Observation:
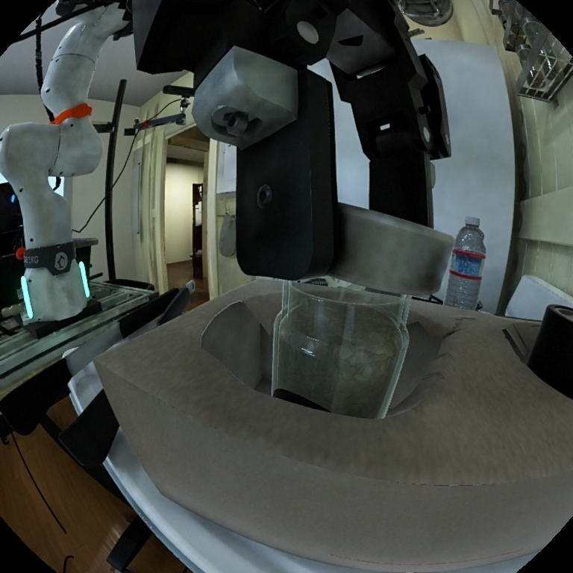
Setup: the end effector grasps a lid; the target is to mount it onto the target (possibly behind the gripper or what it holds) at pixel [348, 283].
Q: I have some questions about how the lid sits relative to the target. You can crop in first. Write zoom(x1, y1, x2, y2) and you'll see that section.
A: zoom(210, 150, 530, 470)
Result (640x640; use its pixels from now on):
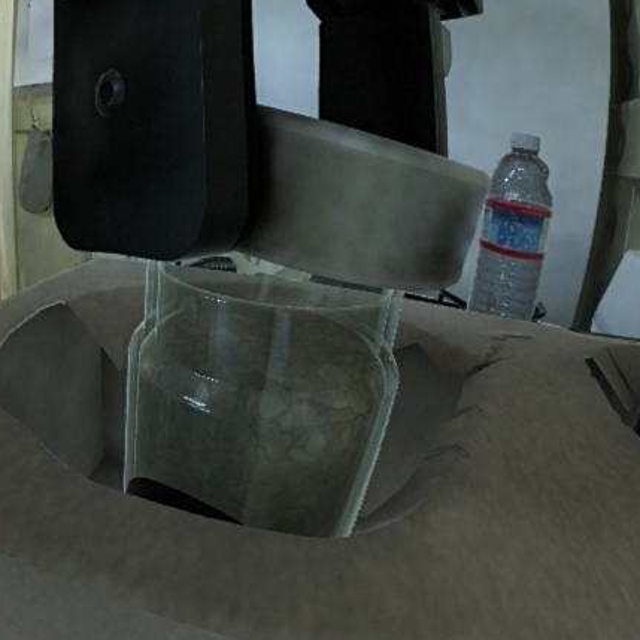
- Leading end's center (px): (293, 217)
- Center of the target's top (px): (276, 266)
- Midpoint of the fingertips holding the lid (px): (300, 250)
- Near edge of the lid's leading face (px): (287, 270)
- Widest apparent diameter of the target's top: 258 px
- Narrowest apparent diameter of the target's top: 67 px
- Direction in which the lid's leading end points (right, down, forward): [-0.18, 0.91, 0.36]
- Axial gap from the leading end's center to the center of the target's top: 0.90 cm
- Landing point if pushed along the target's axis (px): (285, 285)

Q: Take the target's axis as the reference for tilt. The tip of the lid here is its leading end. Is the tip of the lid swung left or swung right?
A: It's swung left.

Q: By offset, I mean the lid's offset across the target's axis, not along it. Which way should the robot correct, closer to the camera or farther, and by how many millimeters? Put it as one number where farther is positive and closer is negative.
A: +9.4 mm

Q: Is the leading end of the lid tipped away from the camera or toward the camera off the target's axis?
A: Away

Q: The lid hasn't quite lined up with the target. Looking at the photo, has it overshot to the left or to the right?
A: It has overshot to the right.
